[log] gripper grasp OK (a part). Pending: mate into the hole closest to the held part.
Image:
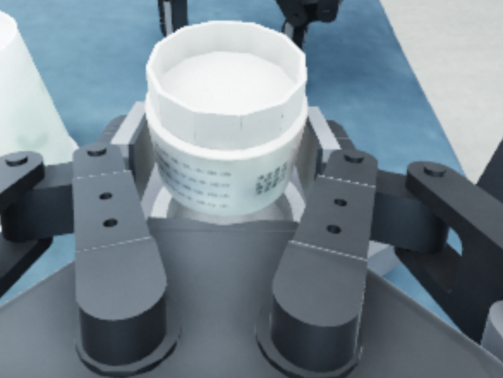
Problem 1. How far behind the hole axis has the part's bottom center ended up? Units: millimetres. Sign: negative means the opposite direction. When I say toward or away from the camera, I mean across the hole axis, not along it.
-4.3
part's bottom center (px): (225, 160)
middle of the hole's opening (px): (229, 214)
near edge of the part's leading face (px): (223, 218)
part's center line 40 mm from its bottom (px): (227, 72)
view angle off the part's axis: 41°
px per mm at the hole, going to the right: 2.4
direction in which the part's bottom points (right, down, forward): [-0.01, 0.78, 0.63]
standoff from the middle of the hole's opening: 38.1 mm
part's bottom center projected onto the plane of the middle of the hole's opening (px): (224, 222)
